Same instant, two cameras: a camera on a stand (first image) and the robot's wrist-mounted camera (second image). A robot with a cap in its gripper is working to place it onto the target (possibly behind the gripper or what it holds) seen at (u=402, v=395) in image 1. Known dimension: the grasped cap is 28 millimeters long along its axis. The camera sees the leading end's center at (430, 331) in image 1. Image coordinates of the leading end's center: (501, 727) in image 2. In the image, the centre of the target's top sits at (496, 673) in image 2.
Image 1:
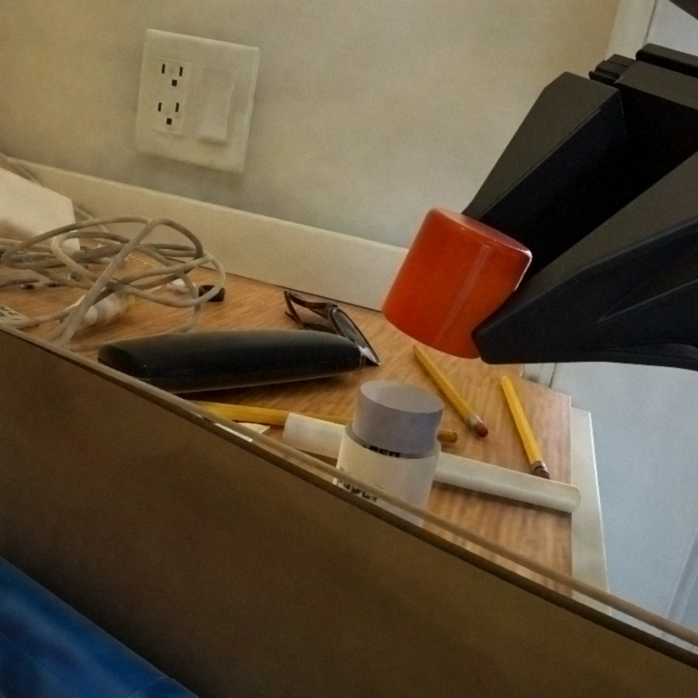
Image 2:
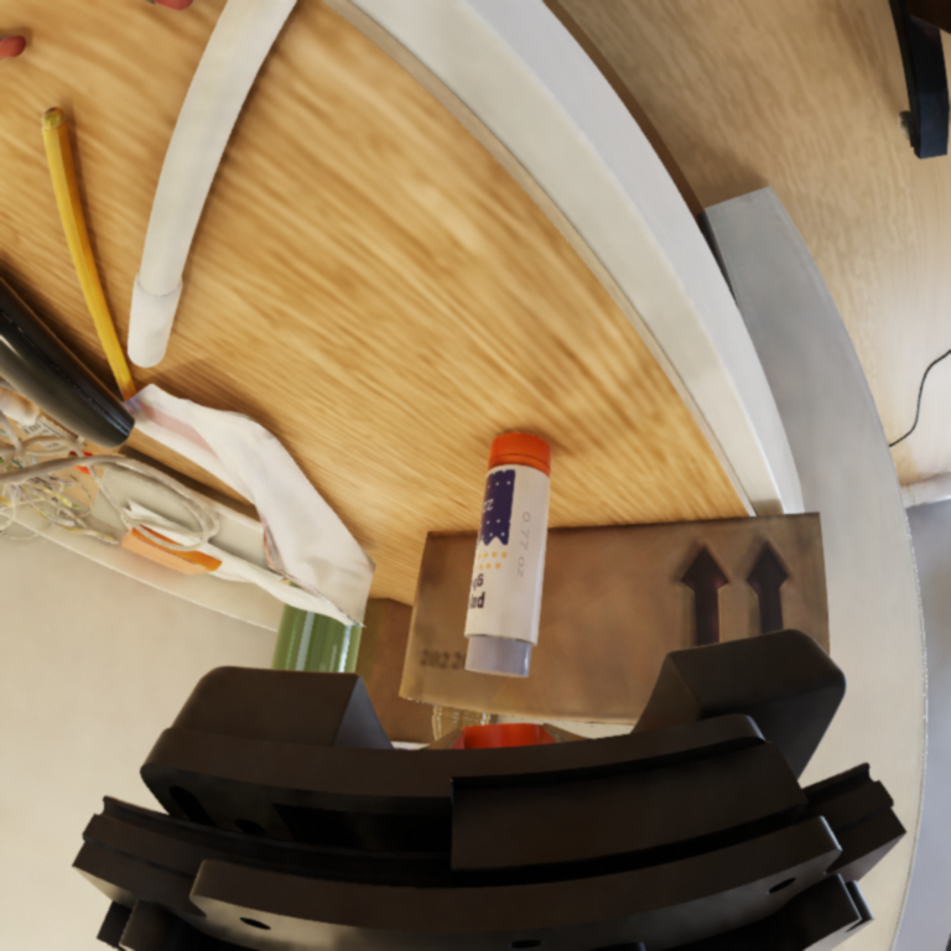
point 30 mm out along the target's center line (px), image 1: (427, 281)
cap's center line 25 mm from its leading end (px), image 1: (476, 238)
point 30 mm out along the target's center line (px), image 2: (483, 757)
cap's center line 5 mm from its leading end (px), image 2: (501, 741)
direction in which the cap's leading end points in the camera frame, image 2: [-0.02, -0.81, 0.58]
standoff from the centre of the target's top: 18.7 mm
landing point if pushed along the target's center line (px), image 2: (509, 674)
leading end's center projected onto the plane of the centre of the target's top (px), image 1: (414, 402)

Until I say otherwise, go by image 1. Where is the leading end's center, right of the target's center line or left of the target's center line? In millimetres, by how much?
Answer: right, 3.5 mm

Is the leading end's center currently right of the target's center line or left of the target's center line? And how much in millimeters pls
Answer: right, 3.5 mm

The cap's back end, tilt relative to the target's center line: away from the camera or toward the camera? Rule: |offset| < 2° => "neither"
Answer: neither

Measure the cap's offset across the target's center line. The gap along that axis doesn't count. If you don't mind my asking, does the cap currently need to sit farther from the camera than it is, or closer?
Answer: farther

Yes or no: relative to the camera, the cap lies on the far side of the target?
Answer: No

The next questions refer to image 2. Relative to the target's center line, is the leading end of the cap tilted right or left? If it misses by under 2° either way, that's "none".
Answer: left
